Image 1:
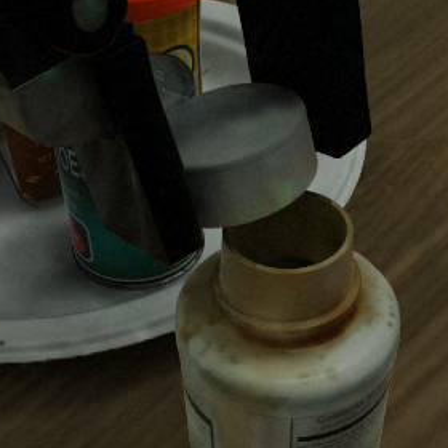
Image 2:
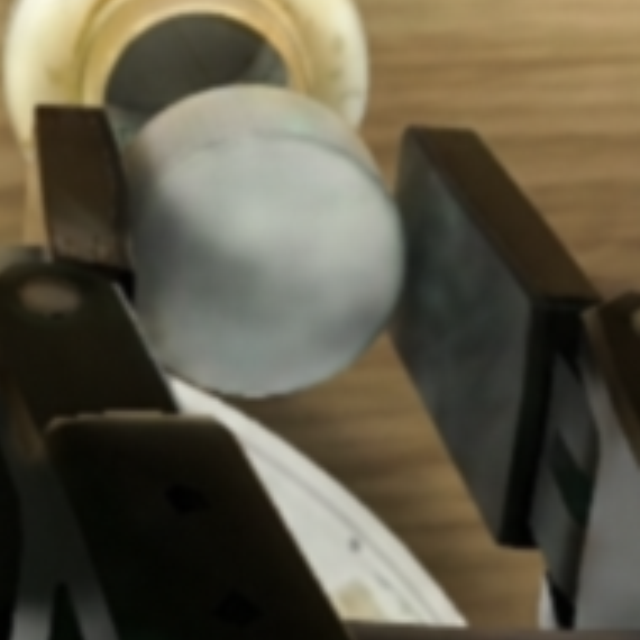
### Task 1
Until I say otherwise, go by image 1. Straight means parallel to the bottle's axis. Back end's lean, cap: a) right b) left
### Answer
b
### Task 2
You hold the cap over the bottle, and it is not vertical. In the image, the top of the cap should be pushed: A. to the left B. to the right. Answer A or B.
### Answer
B
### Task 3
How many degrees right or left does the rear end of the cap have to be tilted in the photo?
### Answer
10.8° right.
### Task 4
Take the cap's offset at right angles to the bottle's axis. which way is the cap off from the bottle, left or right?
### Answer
left
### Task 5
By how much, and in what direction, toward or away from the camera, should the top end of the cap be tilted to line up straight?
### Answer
4.3° toward the camera
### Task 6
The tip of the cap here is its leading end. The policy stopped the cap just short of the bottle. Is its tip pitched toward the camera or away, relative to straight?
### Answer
Its tip is pitched toward the camera.
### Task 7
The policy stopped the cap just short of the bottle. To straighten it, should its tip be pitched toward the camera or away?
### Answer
Its tip should be pitched away from the camera.
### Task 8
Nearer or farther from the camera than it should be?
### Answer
farther
